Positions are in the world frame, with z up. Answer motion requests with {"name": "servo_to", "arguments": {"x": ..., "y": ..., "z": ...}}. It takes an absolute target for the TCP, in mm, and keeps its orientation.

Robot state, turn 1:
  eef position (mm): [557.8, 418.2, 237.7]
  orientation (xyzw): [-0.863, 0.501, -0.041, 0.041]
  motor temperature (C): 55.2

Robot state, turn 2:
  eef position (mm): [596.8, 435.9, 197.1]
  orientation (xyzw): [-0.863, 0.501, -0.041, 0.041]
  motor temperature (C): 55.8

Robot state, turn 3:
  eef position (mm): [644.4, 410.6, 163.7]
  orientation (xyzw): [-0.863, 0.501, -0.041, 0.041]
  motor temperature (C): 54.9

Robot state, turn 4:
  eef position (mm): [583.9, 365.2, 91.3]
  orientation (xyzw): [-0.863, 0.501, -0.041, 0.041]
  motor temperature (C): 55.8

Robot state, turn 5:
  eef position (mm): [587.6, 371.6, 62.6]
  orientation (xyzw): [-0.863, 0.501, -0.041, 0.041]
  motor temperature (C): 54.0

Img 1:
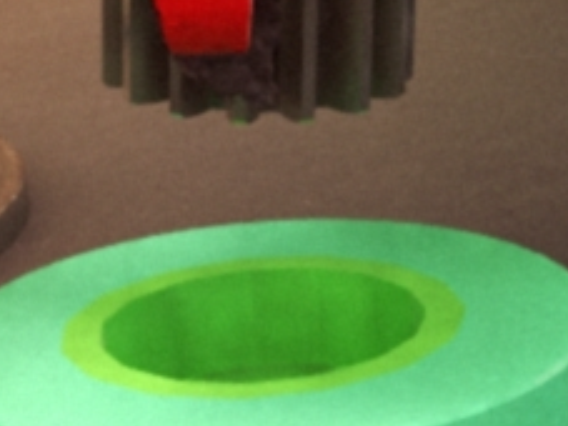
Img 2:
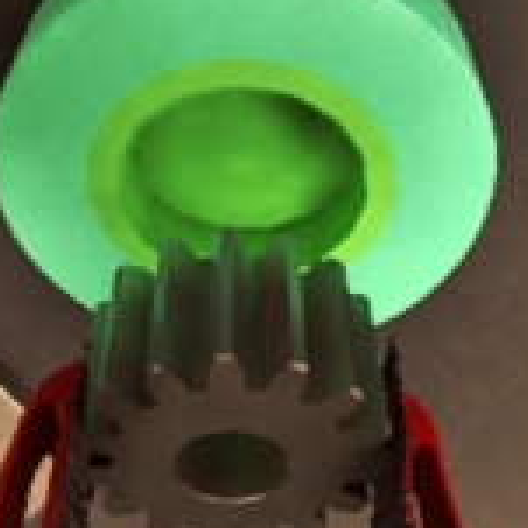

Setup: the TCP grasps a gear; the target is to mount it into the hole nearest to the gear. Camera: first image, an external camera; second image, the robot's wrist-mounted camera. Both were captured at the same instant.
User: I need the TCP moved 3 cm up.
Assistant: {"name": "servo_to", "arguments": {"x": 587.6, "y": 371.6, "z": 92.6}}
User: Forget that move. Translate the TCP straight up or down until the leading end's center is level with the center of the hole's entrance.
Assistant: {"name": "servo_to", "arguments": {"x": 587.6, "y": 371.6, "z": 26.9}}
